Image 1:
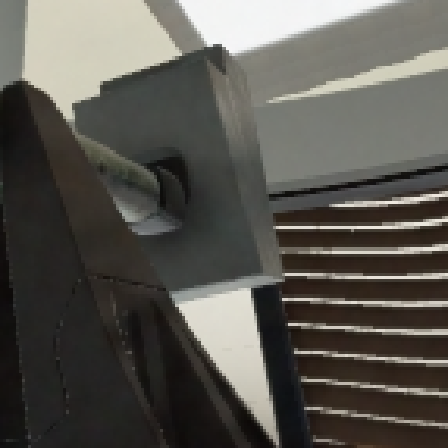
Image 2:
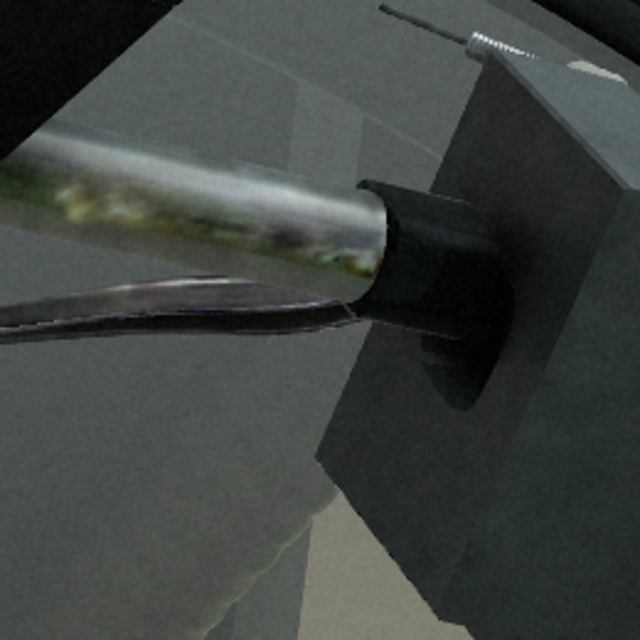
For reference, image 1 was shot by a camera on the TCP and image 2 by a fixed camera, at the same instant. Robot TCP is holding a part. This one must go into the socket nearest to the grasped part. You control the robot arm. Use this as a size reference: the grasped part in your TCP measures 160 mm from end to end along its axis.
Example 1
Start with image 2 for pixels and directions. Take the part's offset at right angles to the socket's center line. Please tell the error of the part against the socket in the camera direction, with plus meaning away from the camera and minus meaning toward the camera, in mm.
-1.7 mm
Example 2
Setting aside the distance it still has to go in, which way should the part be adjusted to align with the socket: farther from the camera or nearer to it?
Farther
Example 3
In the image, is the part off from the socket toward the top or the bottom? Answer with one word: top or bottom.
top
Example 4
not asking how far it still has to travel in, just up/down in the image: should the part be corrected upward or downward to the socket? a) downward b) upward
a
